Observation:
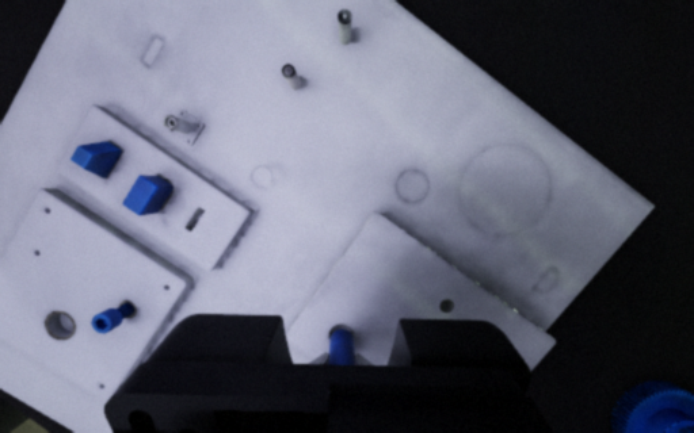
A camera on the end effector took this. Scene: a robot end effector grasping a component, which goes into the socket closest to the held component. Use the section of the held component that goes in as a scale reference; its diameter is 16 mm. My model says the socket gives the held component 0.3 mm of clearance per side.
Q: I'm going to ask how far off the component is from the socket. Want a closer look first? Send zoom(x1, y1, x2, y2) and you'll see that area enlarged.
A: zoom(300, 270, 440, 410)
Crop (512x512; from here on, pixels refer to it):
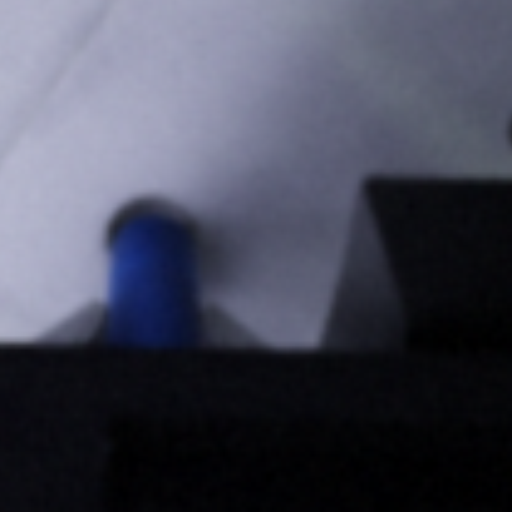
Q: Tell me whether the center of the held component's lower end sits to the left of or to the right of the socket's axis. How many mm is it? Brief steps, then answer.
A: Leading end at [154, 255], socket at [152, 241]
Gap along the axis ≈ 1.8 mm
Pushed straight in, it lands at [154, 249]
Its miss has a component of 2.5 px to the right
Scale that way ≈ 5.44 px/mm
Offset = 2.5 / 5.44 = 0.5 mm
Answer: 0.5 mm right
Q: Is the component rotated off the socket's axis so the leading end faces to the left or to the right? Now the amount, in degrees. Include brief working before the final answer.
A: Leading end at [154, 255]
20 mm back along its center line: [152, 331]
If it were straight, that would be at [151, 331]
The difference has a component of 0.5 px to the right
At about 6.23 px/mm, that's 0.5 / 6.23 = 0.1 mm
Its back end leans asin(0.1 / 20) = 0° that way
Answer: 0 degrees
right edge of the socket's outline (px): [198, 243]
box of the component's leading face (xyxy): [110, 213, 198, 296]
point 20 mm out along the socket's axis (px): [149, 314]
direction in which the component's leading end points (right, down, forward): [0.00, -0.13, 0.99]
